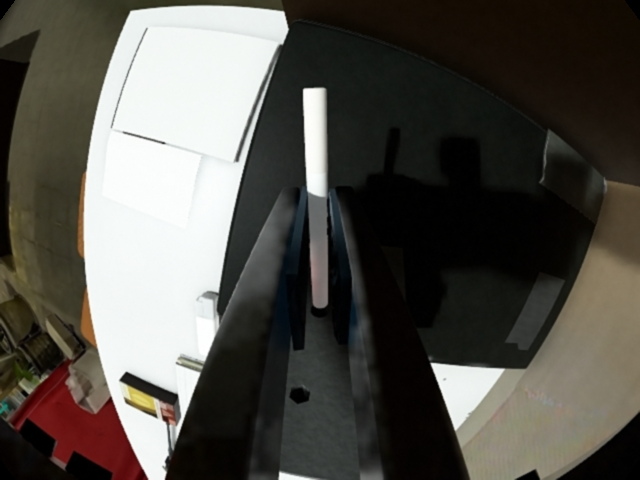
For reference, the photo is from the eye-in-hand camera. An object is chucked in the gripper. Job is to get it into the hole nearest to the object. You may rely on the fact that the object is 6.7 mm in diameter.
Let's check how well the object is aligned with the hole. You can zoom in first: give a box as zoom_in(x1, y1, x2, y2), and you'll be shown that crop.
zoom_in(270, 240, 370, 340)
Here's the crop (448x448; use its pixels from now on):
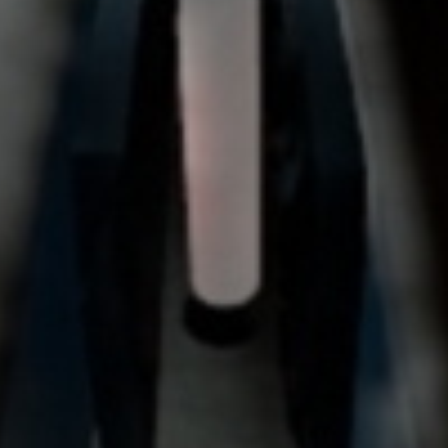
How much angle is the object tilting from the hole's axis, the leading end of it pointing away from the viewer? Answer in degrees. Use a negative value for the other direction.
-4
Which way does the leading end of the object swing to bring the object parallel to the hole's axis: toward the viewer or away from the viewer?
away
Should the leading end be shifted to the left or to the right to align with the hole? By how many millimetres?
left, 0.4 mm
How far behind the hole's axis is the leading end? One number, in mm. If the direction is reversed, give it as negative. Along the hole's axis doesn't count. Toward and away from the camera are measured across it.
2.2
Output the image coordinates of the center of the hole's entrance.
[222, 314]
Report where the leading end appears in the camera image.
[225, 284]
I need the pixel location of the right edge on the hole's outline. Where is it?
[264, 313]
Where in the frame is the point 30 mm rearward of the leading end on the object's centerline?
[219, 47]
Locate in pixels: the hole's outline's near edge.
[223, 348]
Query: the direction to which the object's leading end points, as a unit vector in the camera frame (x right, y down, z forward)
[0.02, 0.82, 0.57]
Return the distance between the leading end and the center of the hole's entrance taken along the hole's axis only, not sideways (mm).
2.3 mm
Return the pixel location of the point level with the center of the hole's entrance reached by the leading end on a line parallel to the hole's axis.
[225, 297]
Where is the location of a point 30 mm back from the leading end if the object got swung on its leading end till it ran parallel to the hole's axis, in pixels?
[222, 61]
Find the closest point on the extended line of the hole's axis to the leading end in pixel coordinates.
[222, 301]
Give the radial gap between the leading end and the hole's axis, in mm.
2.2 mm
